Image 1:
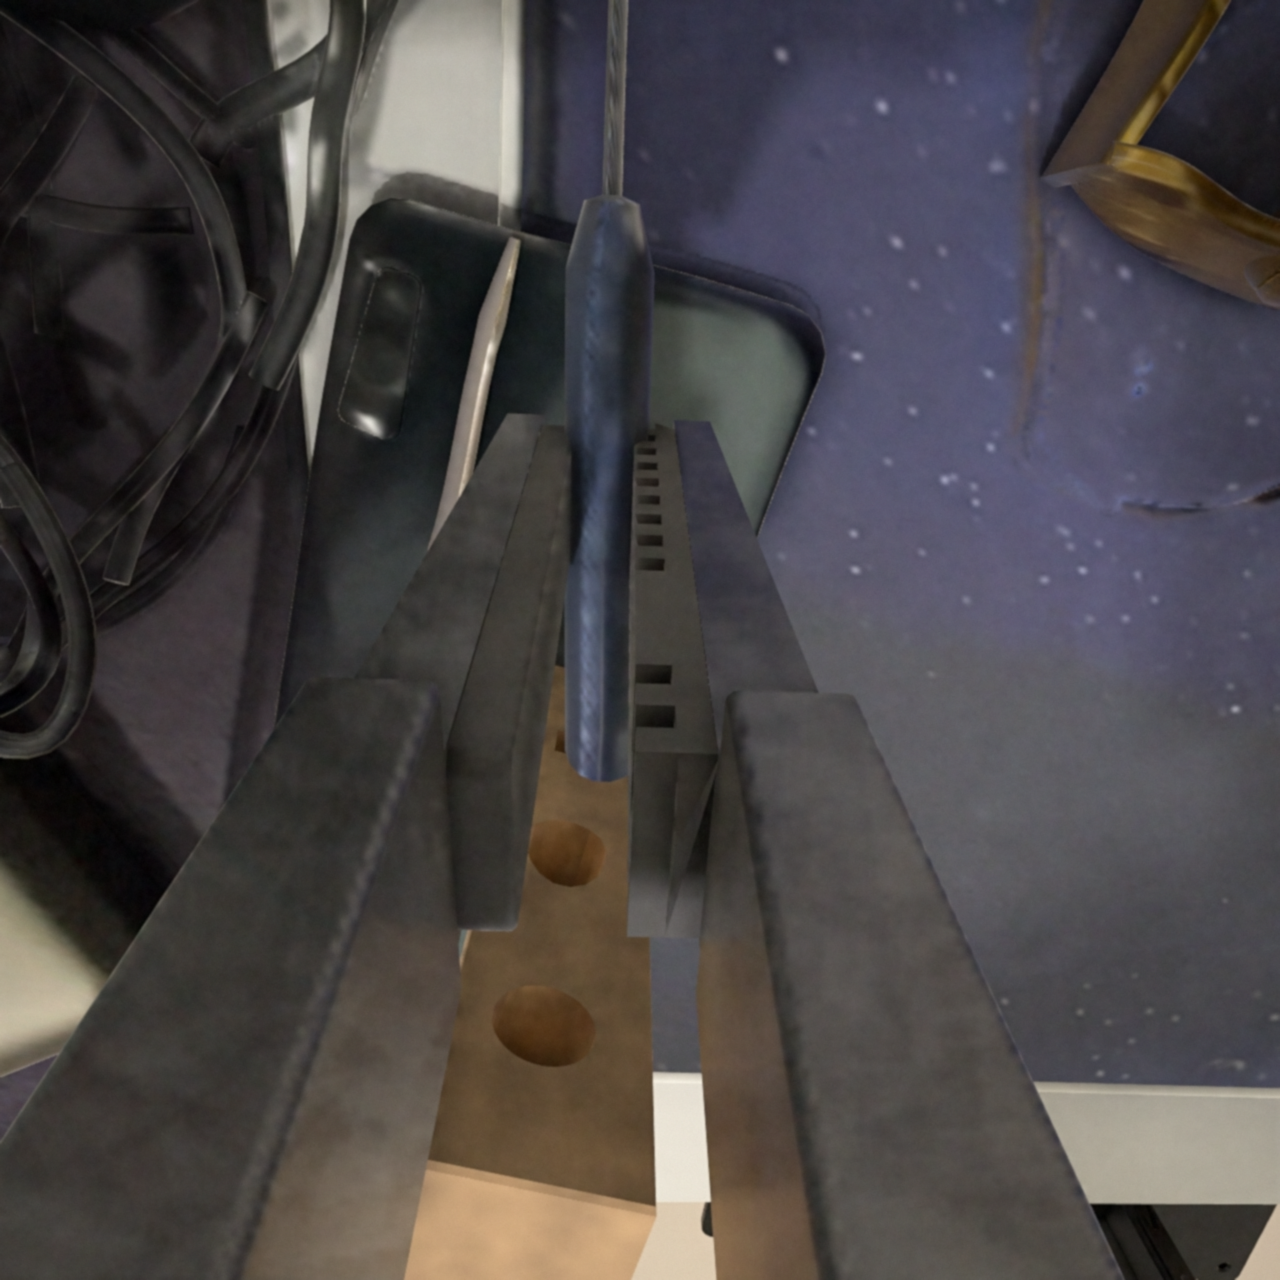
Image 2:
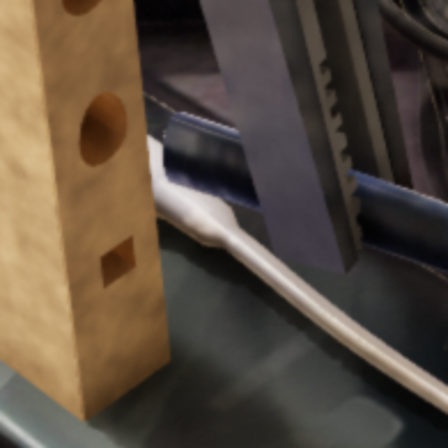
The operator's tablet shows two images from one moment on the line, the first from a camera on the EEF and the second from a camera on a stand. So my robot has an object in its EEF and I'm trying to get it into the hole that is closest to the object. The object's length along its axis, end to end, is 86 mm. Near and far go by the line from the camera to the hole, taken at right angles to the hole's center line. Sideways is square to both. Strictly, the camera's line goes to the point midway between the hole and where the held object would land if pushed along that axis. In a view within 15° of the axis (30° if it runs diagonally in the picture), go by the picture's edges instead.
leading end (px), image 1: [604, 757]
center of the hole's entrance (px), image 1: [565, 851]
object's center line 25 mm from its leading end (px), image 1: [608, 532]
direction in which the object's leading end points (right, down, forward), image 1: [-0.03, 0.93, 0.37]
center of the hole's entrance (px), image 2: [102, 128]
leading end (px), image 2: [173, 145]
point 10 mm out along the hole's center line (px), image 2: [147, 157]
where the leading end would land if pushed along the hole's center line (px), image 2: [97, 95]
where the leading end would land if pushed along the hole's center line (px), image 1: [564, 886]
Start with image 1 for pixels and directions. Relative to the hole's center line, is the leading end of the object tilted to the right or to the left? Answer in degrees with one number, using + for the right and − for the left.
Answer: 14.1
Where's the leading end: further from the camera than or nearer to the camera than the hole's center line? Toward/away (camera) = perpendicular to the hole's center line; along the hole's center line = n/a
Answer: nearer
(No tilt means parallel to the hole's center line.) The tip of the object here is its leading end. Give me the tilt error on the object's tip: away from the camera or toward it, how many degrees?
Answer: Away from the camera, 3.5°
